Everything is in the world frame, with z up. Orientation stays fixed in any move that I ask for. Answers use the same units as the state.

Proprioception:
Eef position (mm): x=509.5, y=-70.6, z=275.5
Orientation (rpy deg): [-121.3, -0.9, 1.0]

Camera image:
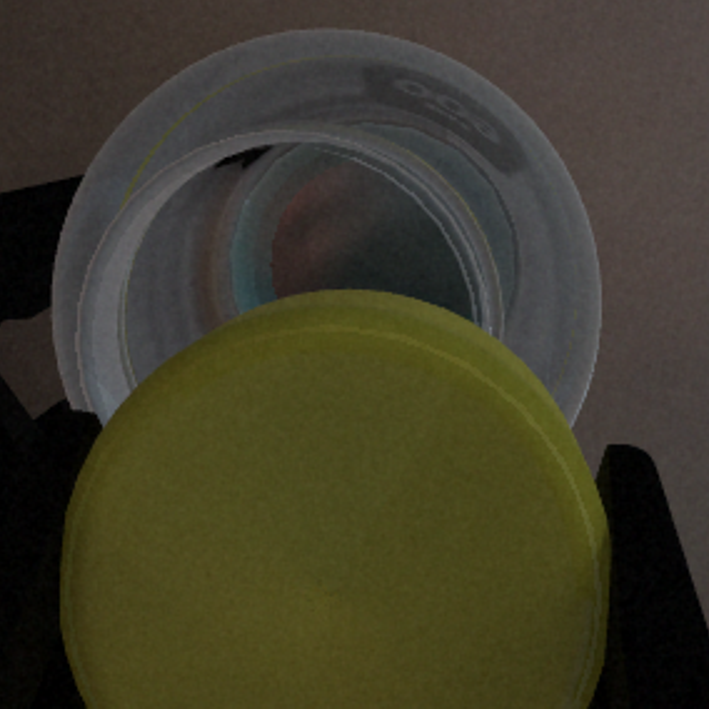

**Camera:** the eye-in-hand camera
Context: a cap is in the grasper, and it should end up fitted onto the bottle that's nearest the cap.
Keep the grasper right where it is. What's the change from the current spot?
x=0.0, y=0.0, z=0.0
